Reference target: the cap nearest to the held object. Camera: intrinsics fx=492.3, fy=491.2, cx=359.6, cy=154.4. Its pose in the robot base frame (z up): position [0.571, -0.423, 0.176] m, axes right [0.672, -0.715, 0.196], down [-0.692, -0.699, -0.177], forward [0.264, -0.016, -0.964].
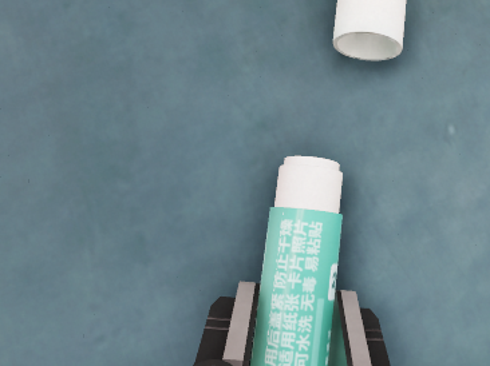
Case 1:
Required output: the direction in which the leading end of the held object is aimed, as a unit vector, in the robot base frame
[0.79, 0.61, 0.01]
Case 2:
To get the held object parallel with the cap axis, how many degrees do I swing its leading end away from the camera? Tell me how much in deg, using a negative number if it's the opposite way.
0
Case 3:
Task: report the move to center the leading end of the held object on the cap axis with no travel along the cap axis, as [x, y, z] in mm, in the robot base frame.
[9.2, -11.8, 1.0]
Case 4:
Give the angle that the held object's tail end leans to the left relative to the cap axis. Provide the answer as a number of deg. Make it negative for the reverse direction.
0
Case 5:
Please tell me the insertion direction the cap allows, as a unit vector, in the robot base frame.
[0.79, 0.61, 0.00]
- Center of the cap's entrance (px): [367, 47]
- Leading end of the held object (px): [312, 161]
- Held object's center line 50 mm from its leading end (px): [295, 314]
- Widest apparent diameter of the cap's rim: 60 px
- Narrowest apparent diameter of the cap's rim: 25 px
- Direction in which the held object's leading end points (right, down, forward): [0.09, -0.98, 0.19]
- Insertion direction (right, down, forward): [0.09, -0.98, 0.20]
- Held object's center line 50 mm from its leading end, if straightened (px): [294, 314]
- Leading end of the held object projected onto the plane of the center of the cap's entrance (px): [326, 41]
